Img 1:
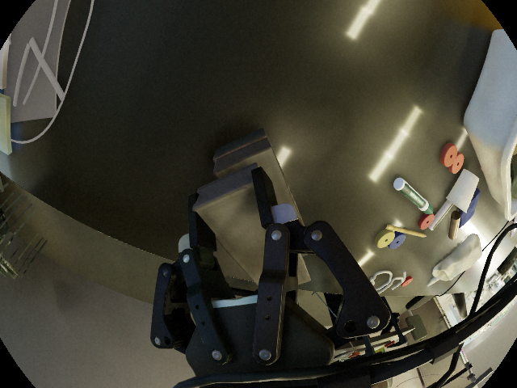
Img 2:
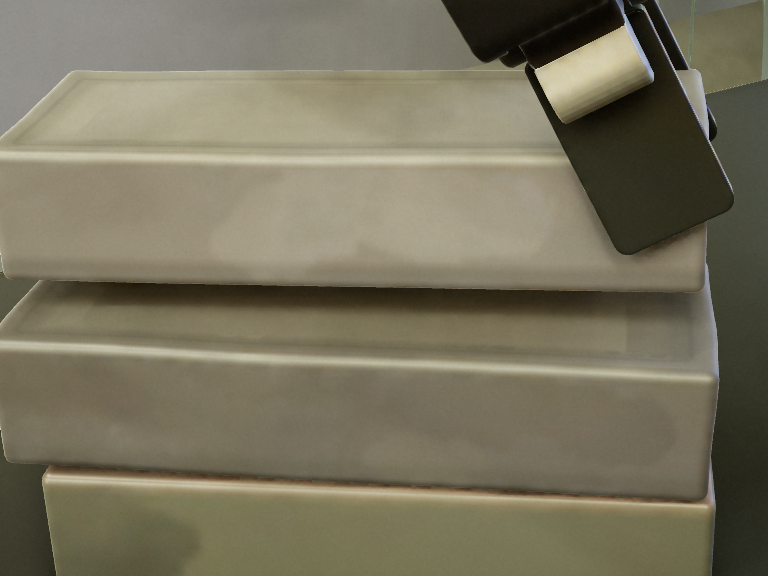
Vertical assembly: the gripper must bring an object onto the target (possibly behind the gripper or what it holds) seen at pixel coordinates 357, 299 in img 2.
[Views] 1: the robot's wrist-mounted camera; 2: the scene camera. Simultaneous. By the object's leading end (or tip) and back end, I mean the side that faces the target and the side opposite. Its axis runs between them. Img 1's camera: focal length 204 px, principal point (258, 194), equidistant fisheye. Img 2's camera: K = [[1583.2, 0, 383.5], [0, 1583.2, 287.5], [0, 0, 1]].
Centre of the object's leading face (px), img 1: (260, 232)
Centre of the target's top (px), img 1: (273, 221)
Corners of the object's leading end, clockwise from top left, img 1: (197, 188), (256, 160), (304, 261), (263, 275)
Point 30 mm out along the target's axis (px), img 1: (278, 246)
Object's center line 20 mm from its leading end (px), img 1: (263, 249)
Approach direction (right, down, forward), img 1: [-0.08, -0.55, 0.83]
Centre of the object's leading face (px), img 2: (362, 235)
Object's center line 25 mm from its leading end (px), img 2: (355, 113)
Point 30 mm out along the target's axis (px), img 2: (349, 149)
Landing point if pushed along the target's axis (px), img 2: (364, 270)
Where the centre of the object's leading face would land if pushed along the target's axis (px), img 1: (260, 226)
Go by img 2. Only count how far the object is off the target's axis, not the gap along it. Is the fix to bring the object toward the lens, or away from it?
Toward the lens, 12.8 mm.
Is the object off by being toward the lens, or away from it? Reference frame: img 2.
Away from the lens, 12.8 mm.
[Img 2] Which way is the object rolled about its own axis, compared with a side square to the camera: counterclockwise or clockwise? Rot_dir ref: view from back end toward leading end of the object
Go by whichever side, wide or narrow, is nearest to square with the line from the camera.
Clockwise
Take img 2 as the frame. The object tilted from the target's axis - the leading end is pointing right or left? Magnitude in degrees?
Right, 1°
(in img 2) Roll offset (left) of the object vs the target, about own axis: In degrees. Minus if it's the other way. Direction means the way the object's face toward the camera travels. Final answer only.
-1
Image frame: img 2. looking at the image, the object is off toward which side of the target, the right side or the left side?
the right side
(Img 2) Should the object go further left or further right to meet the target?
left
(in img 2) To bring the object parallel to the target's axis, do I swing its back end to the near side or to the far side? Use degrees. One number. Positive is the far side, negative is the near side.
1
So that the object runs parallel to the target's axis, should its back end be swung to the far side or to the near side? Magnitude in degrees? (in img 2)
Far side, 1°
